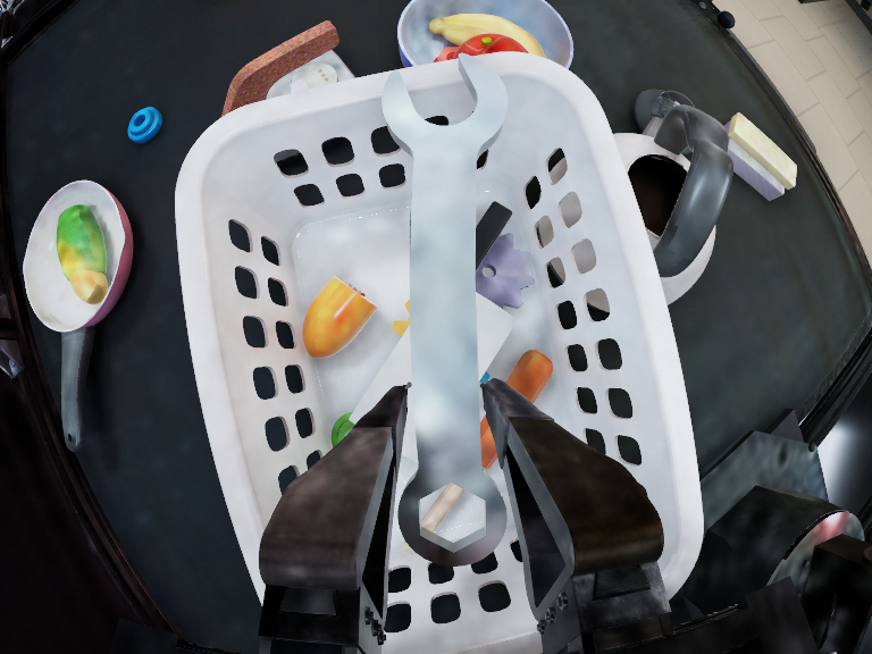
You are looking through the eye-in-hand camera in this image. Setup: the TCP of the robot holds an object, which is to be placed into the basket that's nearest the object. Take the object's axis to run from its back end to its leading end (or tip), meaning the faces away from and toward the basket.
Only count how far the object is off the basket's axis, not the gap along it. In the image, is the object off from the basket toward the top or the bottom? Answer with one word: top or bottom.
top

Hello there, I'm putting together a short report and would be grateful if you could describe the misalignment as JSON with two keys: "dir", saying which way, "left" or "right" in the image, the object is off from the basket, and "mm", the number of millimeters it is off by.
{"dir": "right", "mm": 3.3}

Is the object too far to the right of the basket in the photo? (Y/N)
Y

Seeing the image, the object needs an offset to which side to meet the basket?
The left
